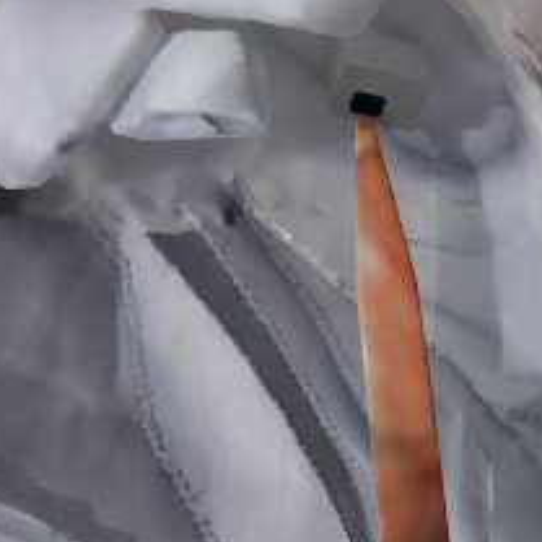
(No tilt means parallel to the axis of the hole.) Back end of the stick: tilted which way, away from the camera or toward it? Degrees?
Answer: Away from the camera, 7°
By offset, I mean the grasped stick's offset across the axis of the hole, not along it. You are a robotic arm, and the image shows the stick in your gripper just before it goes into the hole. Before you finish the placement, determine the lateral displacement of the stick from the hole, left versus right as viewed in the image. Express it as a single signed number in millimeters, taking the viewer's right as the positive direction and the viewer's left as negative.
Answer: -2 mm
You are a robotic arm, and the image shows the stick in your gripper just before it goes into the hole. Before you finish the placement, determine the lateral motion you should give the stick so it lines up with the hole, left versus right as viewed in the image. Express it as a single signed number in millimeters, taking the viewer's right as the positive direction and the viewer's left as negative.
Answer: +2 mm
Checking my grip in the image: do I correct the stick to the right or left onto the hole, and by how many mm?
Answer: Right, 2 mm
